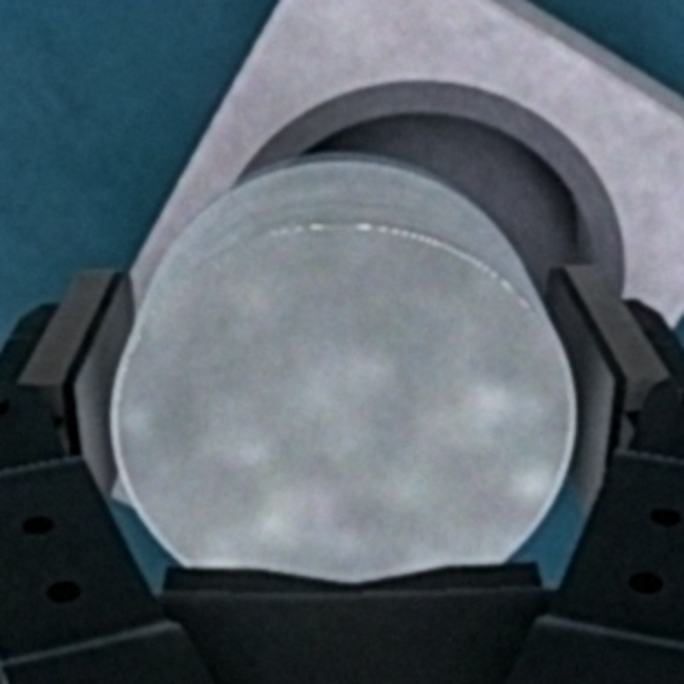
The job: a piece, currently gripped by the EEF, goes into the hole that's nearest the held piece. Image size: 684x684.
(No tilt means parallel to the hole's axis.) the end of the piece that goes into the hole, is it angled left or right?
left

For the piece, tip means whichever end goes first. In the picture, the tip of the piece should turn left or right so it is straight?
right
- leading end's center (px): (339, 336)
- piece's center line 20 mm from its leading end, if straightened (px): (332, 406)
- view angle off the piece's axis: 25°

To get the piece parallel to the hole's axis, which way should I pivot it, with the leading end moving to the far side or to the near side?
near side

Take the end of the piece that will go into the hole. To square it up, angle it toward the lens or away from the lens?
Toward the lens
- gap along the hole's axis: 18.8 mm
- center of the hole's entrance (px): (418, 284)
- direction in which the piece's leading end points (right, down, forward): [-0.03, -0.26, 0.97]
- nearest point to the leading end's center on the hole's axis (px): (420, 336)
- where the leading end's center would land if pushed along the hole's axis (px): (345, 284)

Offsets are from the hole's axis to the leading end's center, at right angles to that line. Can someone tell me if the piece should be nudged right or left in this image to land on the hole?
It should be nudged right.

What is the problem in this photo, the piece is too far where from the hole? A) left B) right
A
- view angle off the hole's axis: 24°
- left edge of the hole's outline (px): (241, 277)
